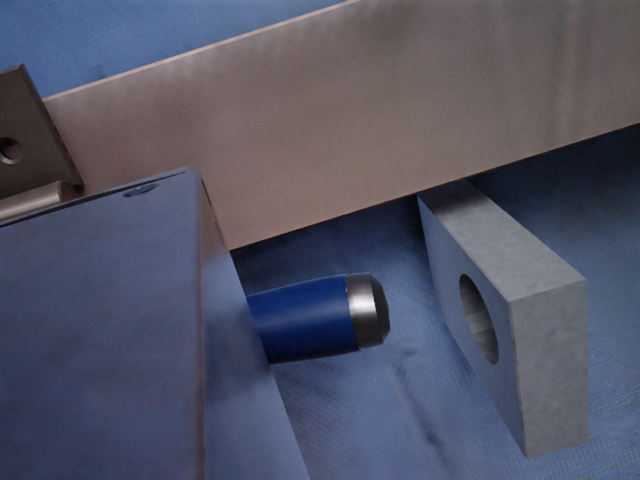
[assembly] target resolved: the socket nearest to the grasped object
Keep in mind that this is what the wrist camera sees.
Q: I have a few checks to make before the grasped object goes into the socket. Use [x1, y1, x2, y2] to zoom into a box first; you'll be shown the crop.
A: [190, 90, 520, 420]
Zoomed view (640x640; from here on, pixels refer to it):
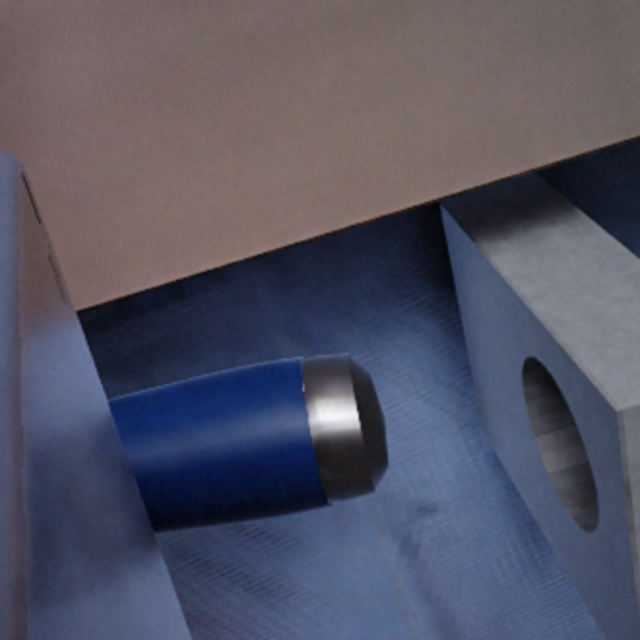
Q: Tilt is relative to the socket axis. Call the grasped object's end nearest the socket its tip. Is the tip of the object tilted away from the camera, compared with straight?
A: No
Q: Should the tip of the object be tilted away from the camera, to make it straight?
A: Yes
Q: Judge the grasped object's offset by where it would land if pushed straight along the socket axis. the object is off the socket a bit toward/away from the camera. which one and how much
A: toward, 2.9 mm
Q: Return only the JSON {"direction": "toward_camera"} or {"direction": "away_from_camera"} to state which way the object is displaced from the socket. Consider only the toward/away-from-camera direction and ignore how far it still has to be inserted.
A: {"direction": "toward_camera"}
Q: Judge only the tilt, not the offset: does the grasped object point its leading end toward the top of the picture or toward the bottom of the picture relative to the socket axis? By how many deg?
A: down, 6 deg
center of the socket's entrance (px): (557, 443)
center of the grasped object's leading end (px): (384, 417)
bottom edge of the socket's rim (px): (589, 533)
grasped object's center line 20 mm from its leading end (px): (272, 438)
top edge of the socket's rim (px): (527, 357)
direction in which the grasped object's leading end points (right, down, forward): [0.97, -0.20, -0.12]
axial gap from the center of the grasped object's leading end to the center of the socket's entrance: 27.6 mm
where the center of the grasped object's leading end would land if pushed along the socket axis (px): (537, 373)
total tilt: 8 deg
